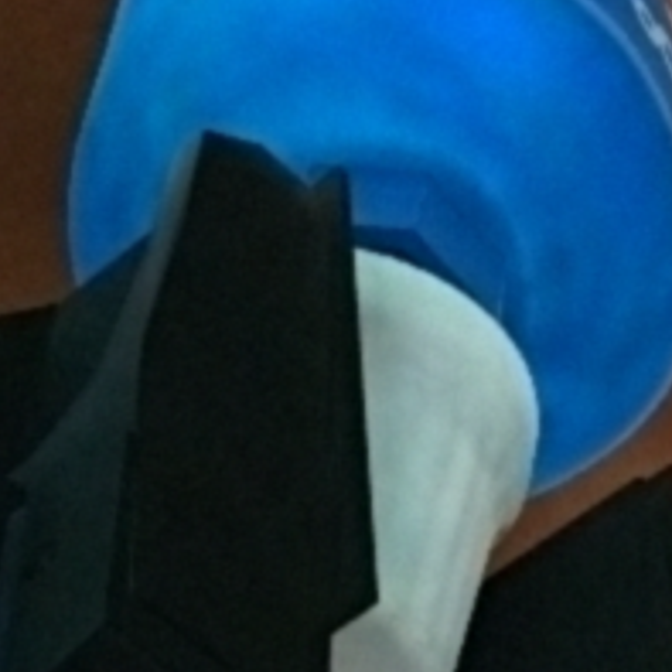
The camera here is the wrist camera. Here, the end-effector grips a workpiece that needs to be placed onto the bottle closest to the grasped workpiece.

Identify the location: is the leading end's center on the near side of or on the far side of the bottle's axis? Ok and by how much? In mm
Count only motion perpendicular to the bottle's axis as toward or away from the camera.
near side, 0.5 mm

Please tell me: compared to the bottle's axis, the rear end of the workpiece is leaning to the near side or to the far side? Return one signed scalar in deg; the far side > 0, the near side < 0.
24

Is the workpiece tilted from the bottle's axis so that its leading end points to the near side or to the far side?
near side
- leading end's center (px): (336,389)
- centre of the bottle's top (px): (345,365)
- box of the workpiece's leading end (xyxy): [136, 234, 540, 529]
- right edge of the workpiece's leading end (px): (535,442)
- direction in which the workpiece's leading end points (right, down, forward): [0.15, -0.69, 0.71]
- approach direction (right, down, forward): [0.08, -0.34, 0.94]
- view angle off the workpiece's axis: 46 deg
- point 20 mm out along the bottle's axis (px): (310,486)
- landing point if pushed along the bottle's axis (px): (345,357)
